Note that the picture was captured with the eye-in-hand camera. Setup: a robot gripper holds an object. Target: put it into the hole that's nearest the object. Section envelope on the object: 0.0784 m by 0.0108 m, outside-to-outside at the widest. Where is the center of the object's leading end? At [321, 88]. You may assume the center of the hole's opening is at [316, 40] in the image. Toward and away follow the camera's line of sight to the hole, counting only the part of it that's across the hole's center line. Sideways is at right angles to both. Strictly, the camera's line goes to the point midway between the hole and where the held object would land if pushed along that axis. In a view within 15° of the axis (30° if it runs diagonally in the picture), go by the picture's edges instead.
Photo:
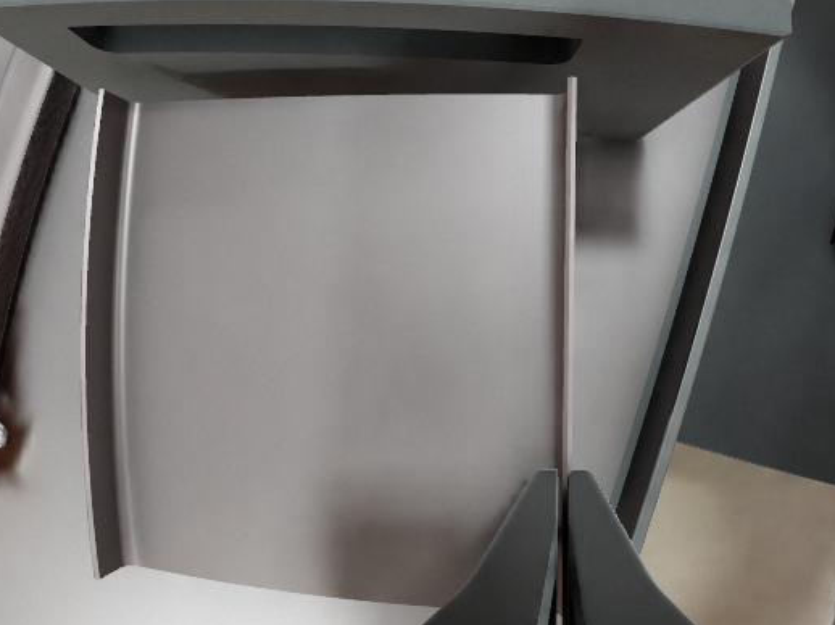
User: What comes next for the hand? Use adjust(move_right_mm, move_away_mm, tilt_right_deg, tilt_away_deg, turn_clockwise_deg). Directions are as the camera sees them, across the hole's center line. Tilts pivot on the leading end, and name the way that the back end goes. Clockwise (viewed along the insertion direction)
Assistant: adjust(-1.6, -0.3, 0, 1, 10)
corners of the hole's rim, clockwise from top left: [65, 26], [583, 39], [567, 65], [100, 53]
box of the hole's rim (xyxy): [65, 26, 583, 65]
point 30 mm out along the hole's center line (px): [301, 233]
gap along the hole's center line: 8 mm
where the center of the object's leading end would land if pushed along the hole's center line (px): [326, 41]
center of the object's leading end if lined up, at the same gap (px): [311, 87]
